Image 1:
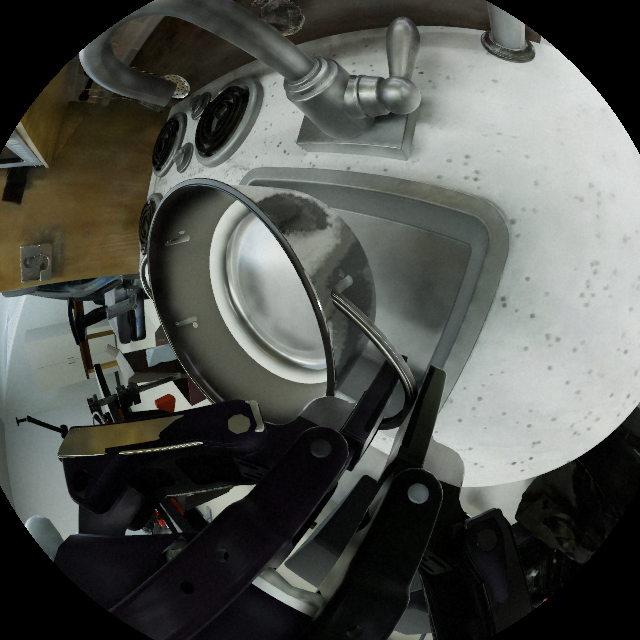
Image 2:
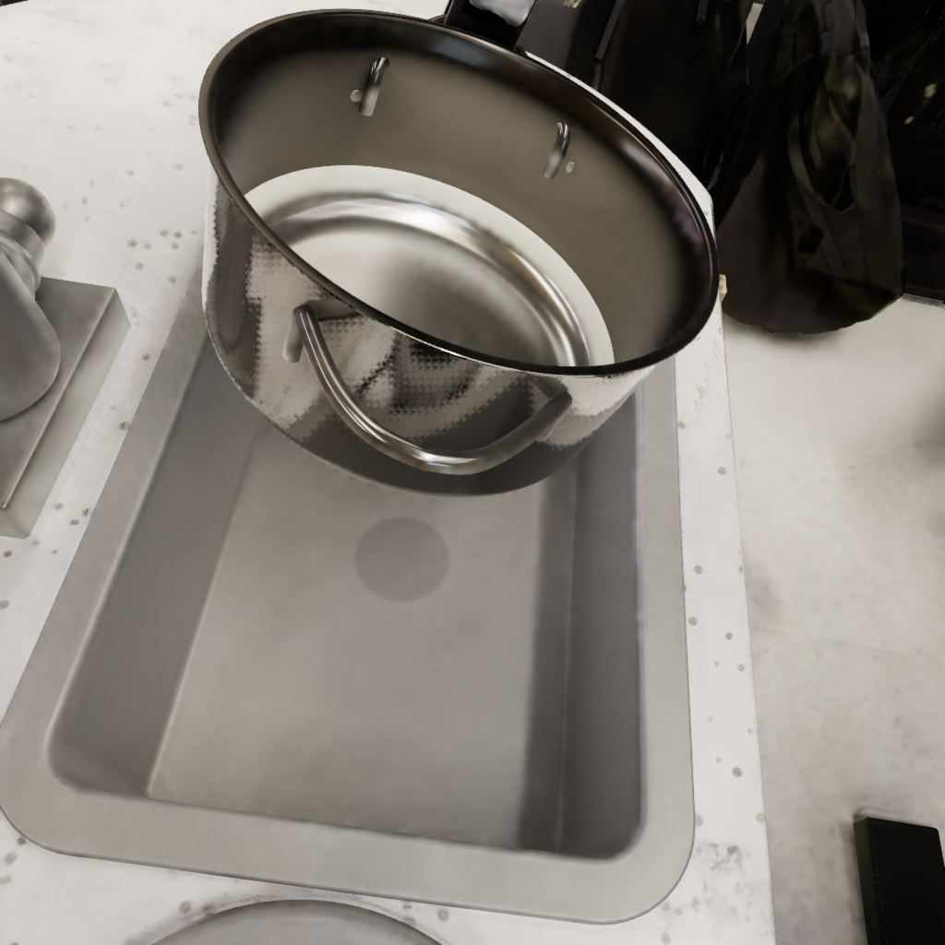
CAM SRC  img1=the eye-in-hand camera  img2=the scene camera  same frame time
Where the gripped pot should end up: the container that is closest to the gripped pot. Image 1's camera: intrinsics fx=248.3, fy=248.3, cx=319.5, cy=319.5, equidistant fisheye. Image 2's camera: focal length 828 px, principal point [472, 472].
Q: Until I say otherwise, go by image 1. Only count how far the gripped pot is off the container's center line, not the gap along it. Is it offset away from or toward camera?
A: Toward
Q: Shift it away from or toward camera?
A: Away
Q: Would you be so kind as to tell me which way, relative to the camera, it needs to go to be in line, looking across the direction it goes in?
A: Away from the camera
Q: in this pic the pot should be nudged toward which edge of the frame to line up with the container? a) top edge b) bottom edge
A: a
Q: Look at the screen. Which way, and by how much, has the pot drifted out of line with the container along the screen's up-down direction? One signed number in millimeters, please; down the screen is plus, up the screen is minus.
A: +2 mm
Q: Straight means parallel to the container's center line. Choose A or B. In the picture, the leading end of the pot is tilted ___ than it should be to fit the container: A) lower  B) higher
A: B
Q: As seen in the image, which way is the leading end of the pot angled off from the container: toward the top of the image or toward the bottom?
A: top
